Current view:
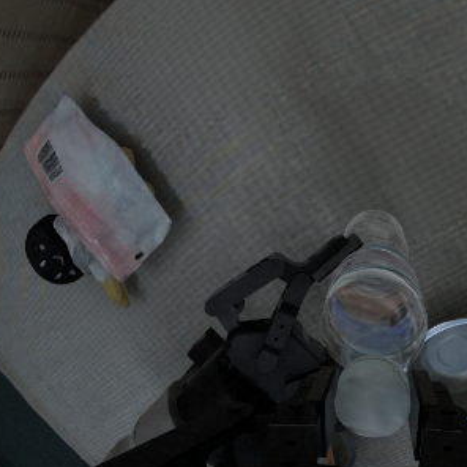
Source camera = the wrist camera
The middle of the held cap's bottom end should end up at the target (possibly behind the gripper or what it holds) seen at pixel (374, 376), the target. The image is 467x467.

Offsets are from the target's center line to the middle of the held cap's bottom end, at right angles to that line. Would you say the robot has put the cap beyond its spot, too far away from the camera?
Yes
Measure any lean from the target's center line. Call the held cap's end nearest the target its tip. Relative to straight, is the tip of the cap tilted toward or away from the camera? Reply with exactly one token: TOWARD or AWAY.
AWAY
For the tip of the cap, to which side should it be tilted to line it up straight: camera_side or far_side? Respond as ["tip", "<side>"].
["tip", "camera_side"]
